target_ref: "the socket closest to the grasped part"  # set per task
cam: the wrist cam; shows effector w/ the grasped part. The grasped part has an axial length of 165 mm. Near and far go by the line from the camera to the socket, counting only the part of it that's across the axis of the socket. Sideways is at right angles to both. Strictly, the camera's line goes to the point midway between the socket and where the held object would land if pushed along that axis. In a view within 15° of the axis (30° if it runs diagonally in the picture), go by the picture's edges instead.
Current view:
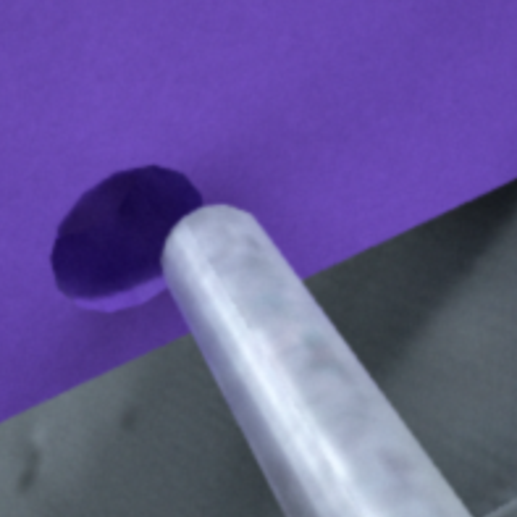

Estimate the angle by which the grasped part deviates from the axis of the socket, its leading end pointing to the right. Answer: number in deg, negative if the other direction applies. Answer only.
8
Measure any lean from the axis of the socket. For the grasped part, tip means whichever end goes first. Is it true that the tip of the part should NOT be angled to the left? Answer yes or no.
no
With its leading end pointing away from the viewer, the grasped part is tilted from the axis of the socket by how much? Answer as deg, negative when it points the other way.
9
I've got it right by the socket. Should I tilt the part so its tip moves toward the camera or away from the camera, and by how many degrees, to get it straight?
Tip toward the camera, 9°
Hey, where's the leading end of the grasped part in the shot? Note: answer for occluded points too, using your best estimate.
[208, 245]
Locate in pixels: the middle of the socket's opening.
[130, 240]
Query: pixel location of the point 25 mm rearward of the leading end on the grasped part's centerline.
[333, 456]
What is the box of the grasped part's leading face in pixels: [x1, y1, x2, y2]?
[156, 197, 259, 291]
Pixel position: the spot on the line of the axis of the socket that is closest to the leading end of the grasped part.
[161, 277]
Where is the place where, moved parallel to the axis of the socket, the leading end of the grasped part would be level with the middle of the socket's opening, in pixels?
[175, 210]
